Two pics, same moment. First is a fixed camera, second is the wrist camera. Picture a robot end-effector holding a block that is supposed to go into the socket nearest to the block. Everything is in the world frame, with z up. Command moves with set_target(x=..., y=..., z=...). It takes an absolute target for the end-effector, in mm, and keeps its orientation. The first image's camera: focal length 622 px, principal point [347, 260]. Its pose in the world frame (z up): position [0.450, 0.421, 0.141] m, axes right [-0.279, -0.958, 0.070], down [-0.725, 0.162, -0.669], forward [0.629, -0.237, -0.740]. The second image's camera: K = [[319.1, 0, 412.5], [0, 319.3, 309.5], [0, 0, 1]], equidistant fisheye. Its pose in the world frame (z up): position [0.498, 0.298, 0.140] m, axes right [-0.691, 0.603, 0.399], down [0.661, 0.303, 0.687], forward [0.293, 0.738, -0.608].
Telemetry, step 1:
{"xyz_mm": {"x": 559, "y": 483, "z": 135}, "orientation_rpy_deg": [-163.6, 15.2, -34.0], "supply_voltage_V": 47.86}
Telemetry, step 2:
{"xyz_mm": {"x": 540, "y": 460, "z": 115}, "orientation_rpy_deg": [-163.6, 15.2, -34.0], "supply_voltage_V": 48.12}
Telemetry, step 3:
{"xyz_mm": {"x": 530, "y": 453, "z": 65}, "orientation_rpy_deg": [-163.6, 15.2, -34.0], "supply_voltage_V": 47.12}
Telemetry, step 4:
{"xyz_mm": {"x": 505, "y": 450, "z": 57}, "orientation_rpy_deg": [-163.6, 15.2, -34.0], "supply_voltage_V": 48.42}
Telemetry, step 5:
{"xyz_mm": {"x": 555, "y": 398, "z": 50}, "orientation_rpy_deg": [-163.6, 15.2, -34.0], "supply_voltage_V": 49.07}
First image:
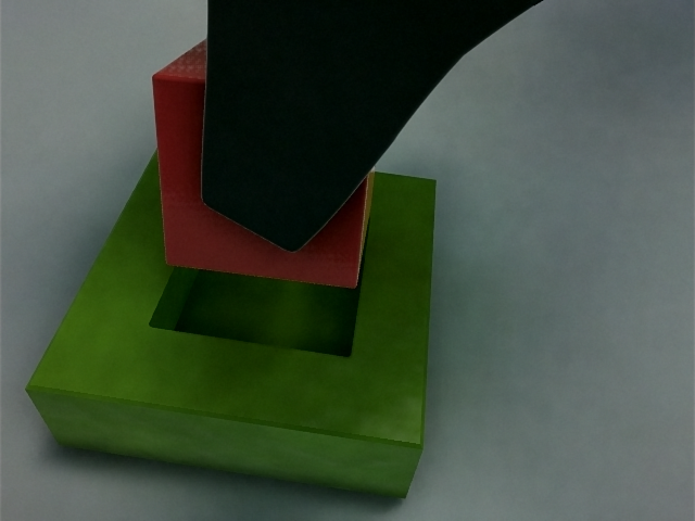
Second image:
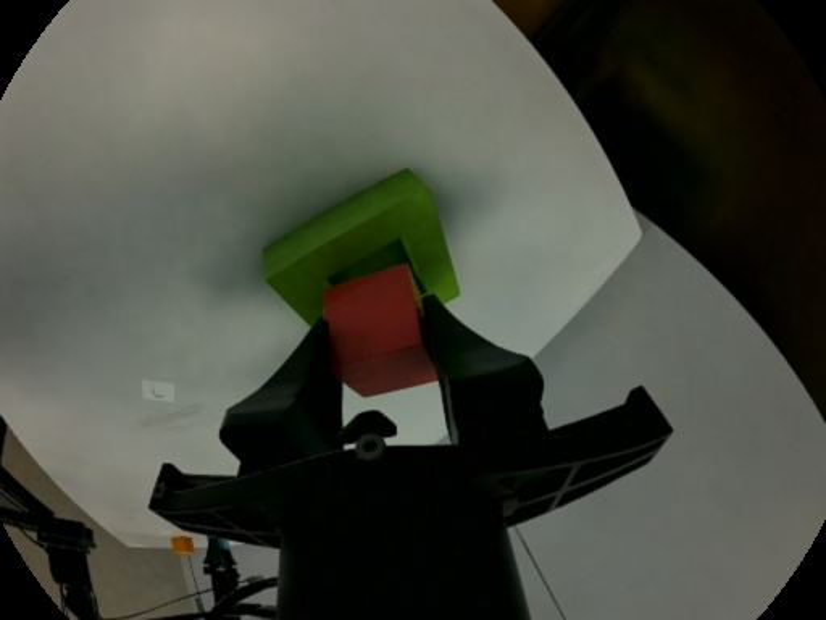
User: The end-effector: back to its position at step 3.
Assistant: set_target(x=530, y=453, z=65)
